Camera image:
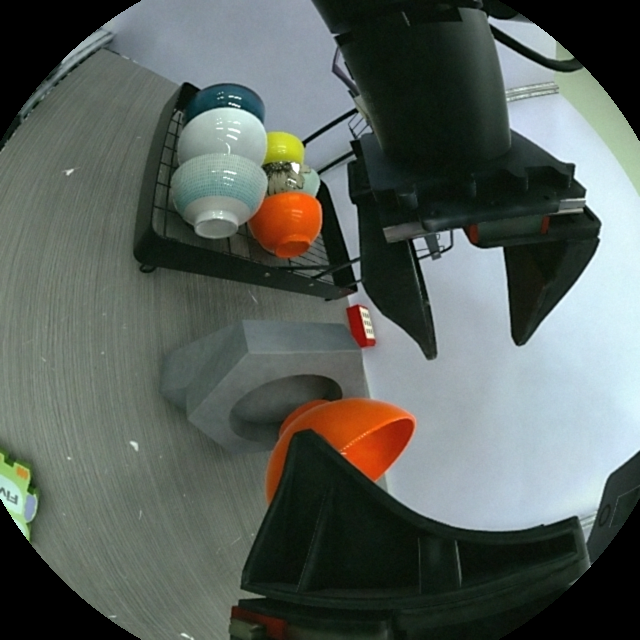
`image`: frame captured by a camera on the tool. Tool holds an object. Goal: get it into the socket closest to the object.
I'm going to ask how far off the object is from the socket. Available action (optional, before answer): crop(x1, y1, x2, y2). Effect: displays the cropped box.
crop(170, 280, 430, 540)
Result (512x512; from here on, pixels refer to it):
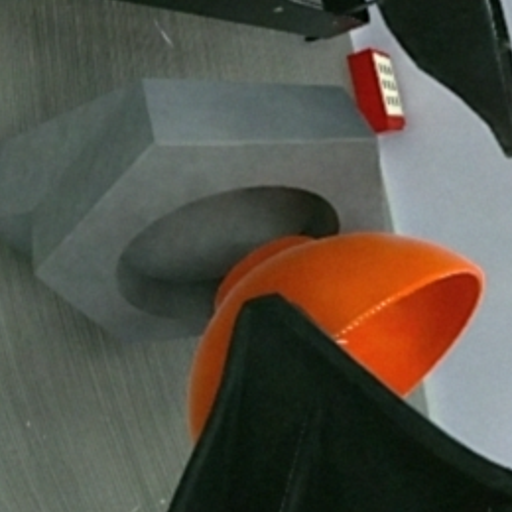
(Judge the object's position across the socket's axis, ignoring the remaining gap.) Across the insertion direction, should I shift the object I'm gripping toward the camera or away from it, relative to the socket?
I should shift it toward the camera.
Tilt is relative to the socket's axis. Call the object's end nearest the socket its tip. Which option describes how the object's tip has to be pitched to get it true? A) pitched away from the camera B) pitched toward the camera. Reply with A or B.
B
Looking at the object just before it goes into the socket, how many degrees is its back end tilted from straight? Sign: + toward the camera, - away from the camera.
+5°
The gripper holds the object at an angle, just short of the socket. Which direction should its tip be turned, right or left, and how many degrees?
Right, 13 degrees
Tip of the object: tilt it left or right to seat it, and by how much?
Right by 13°
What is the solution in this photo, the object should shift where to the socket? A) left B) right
A
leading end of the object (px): (270, 282)
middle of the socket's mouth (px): (232, 264)
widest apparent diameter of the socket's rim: 232 px
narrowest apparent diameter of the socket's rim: 120 px
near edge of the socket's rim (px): (204, 196)
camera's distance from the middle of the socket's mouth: 18.8 cm
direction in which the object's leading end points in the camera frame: [-0.54, -0.44, 0.72]
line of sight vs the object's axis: 59°
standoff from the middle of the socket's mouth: 6.2 mm
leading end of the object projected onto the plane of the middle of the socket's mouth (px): (265, 269)
